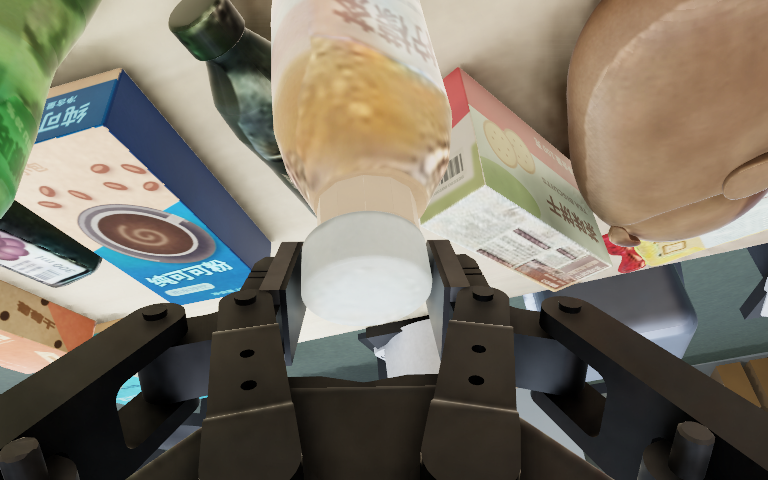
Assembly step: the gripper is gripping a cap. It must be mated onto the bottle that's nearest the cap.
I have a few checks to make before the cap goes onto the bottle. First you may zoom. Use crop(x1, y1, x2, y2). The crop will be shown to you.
crop(220, 120, 440, 340)
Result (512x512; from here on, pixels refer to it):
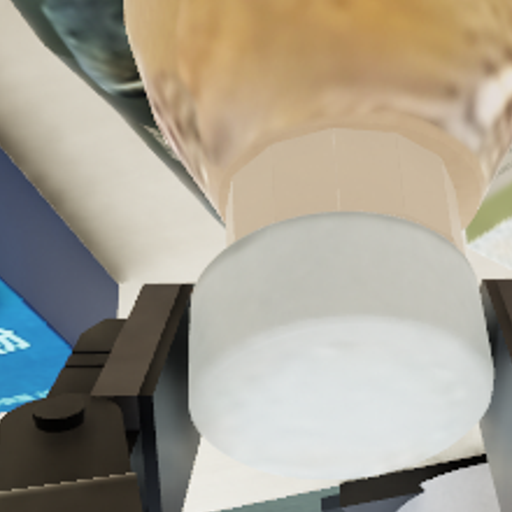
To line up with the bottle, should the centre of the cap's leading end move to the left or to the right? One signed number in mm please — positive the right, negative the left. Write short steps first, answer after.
Leading end at [334, 303], bottle at [347, 280]
Gap along the axis ≈ 4.9 mm
Pushed straight on, it lands at [332, 273]
Its miss has a component of 14.2 px to the left
Scale that way ≈ 7.24 px/mm
Offset = 14.2 / 7.24 = 2.0 mm
Final answer: +2.0
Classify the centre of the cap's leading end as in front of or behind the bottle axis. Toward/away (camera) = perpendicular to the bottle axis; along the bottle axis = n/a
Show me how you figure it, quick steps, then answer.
Leading end at [334, 303], bottle at [347, 280]
Gap along the axis ≈ 4.9 mm
Pushed straight on, it lands at [332, 273]
Its miss has a component of 8.2 px toward the viewer
Scale that way ≈ 3.9 px/mm
Offset = 8.2 / 3.9 = 2.1 mm
Final answer: in front
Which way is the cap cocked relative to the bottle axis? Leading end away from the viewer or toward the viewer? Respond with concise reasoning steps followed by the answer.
Leading end at [334, 303]
10 mm back along its center line: [339, 365]
If it were straight, that would be at [339, 368]
The difference has a component of 3.4 px toward the viewer
At about 3.63 px/mm, that's 3.4 / 3.63 = 0.9 mm
Its back end leans asin(0.9 / 10) = 5° that way, so its leading end points away from the viewer
Final answer: away
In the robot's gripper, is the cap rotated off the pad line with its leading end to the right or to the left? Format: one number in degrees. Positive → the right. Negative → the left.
-4
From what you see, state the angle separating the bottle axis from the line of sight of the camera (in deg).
58 degrees
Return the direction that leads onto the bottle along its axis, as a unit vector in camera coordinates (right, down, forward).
[-0.08, -0.84, 0.53]
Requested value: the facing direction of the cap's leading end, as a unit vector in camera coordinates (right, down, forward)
[-0.09, -0.79, 0.61]
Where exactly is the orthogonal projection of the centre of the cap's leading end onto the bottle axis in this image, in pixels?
[349, 310]
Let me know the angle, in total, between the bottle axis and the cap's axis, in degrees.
5 degrees
